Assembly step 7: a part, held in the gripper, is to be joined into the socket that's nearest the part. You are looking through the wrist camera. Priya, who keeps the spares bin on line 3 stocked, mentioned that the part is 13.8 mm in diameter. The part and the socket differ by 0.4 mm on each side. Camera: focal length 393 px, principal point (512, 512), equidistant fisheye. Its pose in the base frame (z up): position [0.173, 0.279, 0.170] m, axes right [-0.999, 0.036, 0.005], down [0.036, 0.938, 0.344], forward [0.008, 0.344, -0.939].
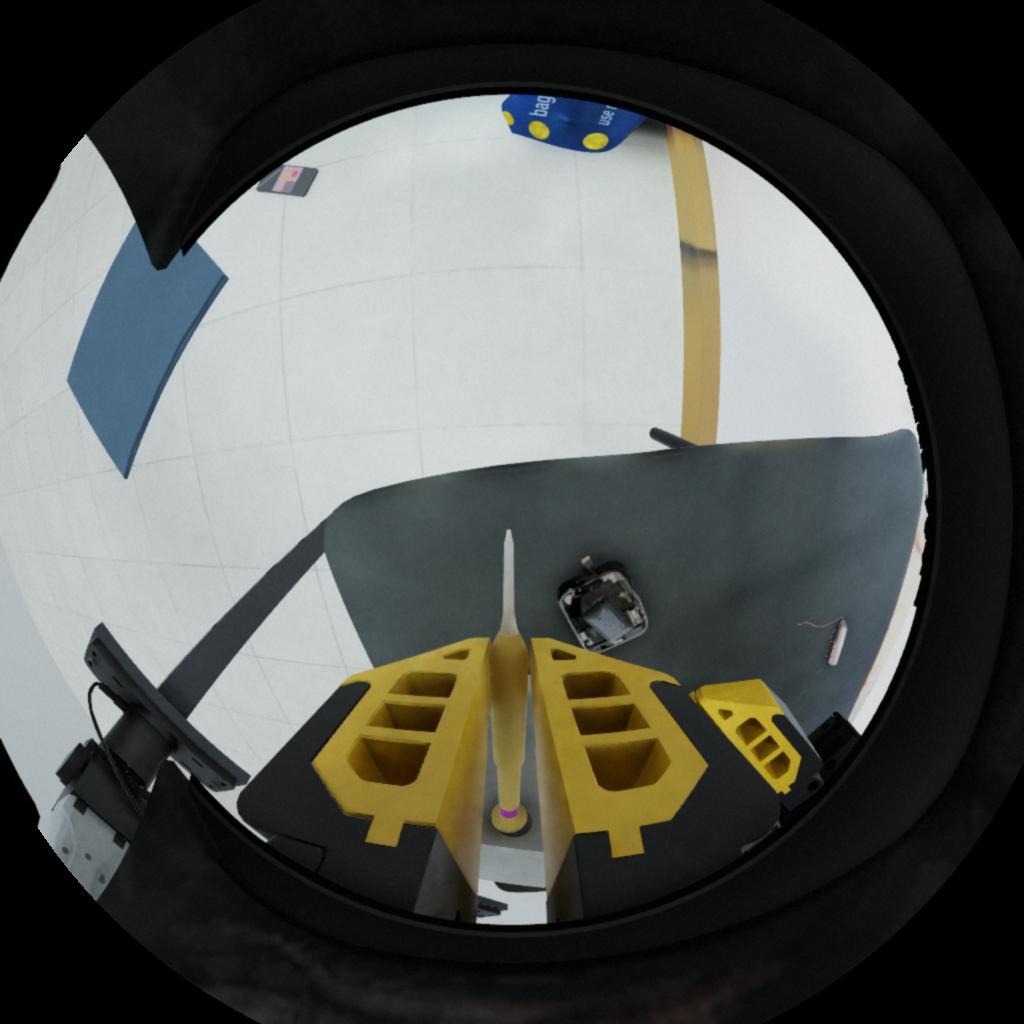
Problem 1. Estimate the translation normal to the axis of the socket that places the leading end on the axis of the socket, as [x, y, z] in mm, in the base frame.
[-1.9, 0.1, 0.1]

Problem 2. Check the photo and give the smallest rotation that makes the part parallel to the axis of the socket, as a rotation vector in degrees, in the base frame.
[1, 0, 1]

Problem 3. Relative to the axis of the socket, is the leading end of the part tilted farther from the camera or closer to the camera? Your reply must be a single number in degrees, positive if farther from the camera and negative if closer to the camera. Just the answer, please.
1.0

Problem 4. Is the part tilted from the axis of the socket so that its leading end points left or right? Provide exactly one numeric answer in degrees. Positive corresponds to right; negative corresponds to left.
-0.7

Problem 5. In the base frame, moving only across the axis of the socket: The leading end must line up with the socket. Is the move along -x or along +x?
-x
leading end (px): (509, 819)
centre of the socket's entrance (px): (514, 822)
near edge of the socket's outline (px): (514, 837)
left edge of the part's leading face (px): (491, 819)
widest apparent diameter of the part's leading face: 35 px
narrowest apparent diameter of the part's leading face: 29 px
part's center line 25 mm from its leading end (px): (509, 792)
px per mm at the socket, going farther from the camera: 2.0
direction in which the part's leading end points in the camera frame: [0.00, 0.93, 0.36]
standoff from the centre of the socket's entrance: 2.9 mm
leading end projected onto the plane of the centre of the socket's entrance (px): (509, 821)
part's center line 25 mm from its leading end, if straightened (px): (508, 791)
